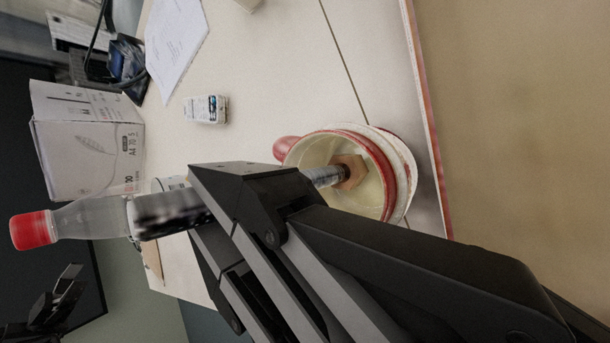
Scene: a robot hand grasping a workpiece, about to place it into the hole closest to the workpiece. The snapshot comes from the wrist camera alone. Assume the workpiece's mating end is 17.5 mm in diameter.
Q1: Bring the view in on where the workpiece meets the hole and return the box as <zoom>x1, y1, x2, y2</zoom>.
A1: <zoom>300, 110, 400, 210</zoom>
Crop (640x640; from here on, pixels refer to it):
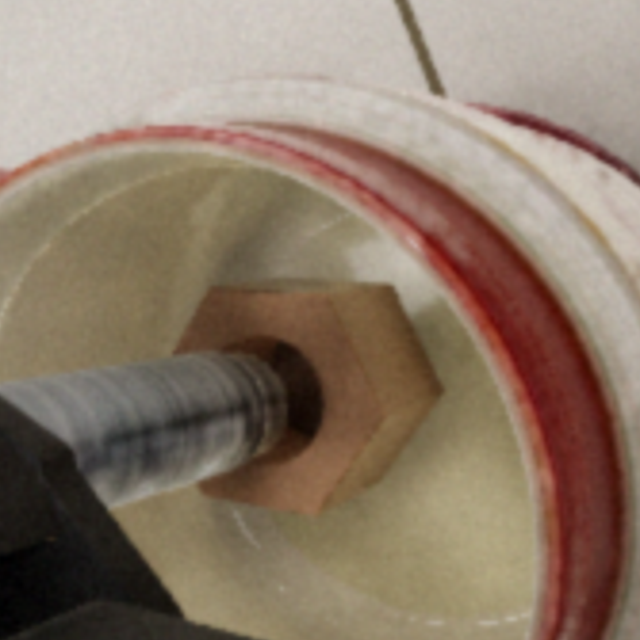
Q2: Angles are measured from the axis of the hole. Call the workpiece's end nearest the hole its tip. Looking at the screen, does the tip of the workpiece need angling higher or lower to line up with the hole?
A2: Higher
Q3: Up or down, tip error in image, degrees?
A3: Down 2°
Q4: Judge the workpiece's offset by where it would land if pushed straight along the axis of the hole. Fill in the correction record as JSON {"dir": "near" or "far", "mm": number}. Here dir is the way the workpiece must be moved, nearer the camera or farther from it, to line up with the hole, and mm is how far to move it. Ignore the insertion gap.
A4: {"dir": "near", "mm": 2.2}
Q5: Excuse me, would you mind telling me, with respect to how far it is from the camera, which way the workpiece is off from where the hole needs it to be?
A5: Too far from the camera
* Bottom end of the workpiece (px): (244, 404)
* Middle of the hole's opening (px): (260, 400)
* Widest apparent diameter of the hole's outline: 134 px
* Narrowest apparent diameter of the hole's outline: 120 px
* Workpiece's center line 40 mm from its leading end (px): (82, 441)
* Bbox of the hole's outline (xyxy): [201, 334, 323, 465]
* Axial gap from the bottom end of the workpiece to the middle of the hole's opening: 0.9 mm
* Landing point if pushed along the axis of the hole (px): (247, 403)
